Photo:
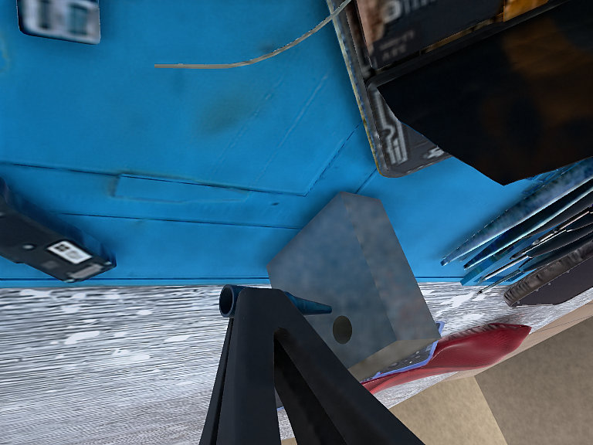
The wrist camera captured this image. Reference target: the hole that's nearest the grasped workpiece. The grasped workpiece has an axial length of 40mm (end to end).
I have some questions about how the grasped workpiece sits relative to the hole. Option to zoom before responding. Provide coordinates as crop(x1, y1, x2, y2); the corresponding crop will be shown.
crop(270, 250, 390, 370)
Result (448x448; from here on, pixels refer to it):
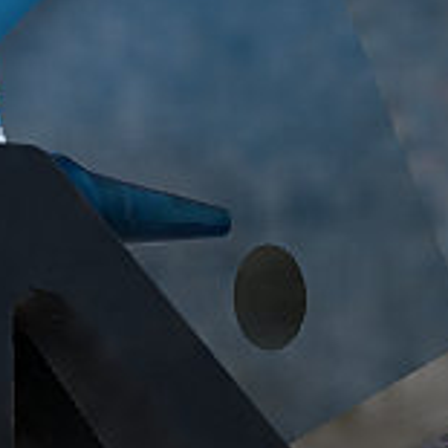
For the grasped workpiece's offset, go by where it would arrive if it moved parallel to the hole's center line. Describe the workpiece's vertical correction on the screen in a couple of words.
Move it down
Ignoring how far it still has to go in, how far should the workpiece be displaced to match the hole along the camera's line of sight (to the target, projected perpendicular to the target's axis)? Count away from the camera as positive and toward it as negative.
-4.1 mm
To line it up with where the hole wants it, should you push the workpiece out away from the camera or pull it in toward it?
Pull in
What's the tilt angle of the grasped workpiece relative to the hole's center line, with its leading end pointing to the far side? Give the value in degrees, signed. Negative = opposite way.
-2
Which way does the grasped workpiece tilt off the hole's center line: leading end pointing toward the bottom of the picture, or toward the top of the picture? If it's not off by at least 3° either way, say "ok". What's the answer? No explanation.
Down
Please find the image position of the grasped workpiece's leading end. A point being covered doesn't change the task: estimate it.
x=225, y=223
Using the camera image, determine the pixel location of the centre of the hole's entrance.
x=269, y=297
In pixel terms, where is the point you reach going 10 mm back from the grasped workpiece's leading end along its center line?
x=138, y=215
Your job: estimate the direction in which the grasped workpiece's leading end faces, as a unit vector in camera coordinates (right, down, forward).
[0.81, 0.18, 0.55]
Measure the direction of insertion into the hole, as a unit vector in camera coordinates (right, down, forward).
[0.80, 0.12, 0.59]
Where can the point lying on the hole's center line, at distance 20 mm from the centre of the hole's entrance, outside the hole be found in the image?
x=90, y=303
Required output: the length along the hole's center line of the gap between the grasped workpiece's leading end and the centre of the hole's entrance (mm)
1.3
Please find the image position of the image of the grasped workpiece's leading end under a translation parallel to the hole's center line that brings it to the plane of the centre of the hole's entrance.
x=236, y=223
